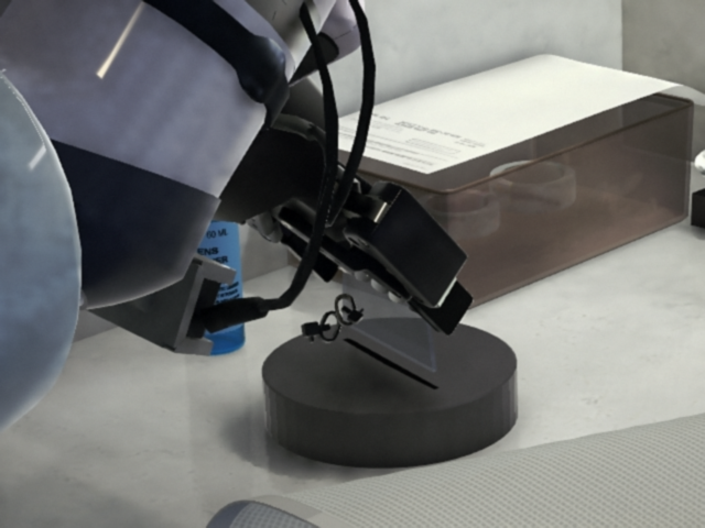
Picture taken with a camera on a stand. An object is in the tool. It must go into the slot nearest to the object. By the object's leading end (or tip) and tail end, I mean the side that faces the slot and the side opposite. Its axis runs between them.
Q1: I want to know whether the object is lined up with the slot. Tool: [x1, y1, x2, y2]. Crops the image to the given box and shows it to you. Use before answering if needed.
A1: [290, 200, 500, 410]
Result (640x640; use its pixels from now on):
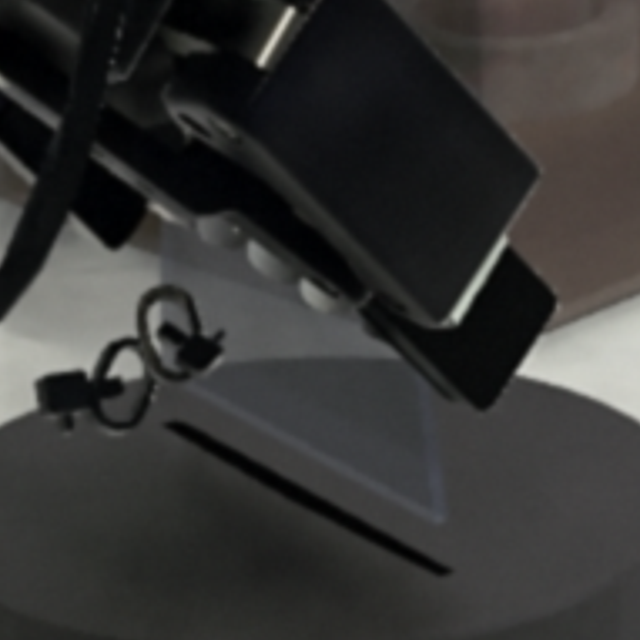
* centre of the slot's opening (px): (302, 496)
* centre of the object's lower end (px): (299, 447)
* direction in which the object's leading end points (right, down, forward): [0.10, 0.92, 0.39]
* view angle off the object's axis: 65 degrees
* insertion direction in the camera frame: [0.04, 0.94, 0.34]
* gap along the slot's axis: 0.79 cm
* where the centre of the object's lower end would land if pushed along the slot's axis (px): (301, 495)

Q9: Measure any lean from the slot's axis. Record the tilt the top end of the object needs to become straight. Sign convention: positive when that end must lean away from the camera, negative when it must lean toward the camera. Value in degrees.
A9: 3°

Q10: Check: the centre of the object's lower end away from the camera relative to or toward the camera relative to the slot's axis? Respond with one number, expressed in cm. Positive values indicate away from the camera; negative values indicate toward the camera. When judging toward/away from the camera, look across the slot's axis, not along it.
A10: +0.05
